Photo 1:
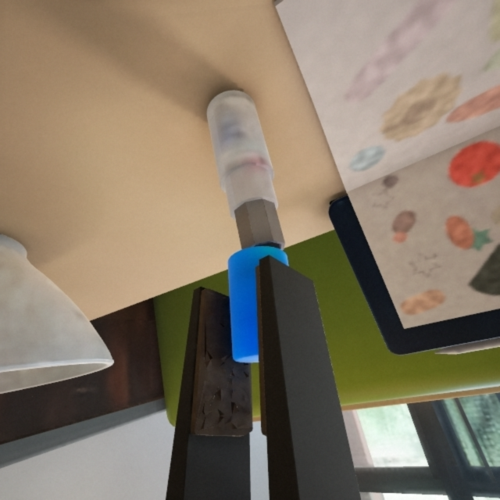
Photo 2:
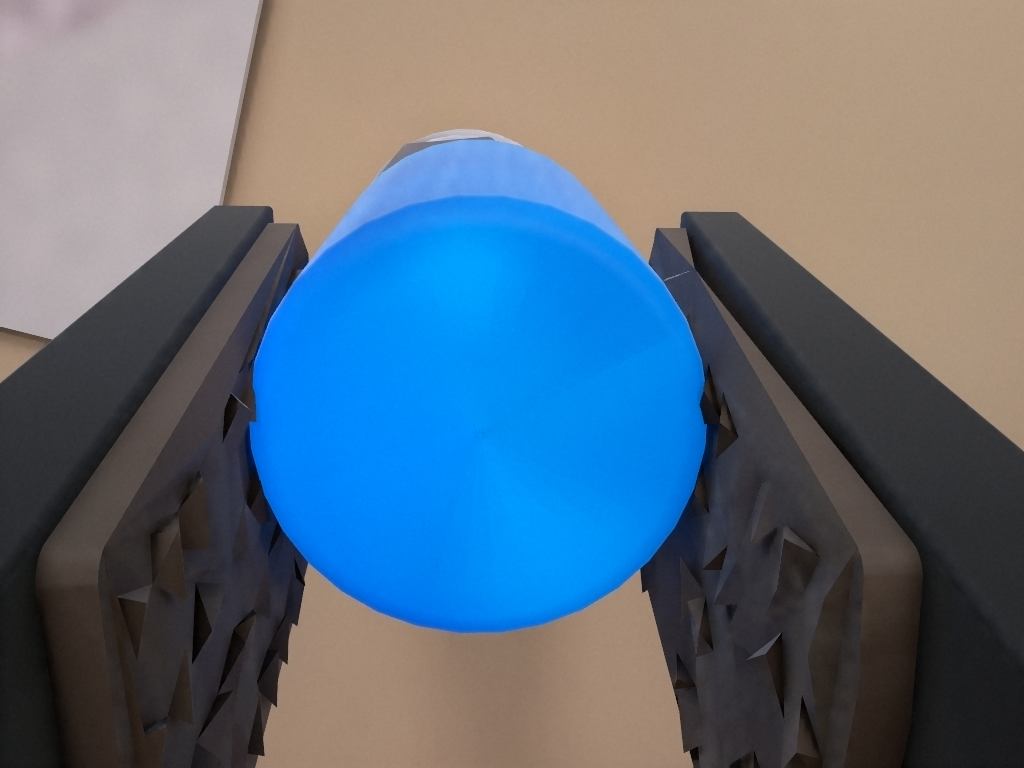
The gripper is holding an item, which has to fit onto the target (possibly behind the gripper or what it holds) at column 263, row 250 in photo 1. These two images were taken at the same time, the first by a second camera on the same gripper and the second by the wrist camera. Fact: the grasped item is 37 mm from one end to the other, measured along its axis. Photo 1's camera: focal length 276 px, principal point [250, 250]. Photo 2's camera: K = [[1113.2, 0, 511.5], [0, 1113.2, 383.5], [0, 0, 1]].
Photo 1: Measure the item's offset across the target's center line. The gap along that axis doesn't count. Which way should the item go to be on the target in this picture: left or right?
right
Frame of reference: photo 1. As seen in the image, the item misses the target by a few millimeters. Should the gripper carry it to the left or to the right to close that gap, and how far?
To the right, 3.4 mm
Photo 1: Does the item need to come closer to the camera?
No.
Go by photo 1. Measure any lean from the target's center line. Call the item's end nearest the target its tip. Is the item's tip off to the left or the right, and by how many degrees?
The right, 6°
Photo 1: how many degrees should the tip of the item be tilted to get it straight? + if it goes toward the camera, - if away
+7°
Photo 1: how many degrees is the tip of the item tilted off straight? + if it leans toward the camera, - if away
-7°
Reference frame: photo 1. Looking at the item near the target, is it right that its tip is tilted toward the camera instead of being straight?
No
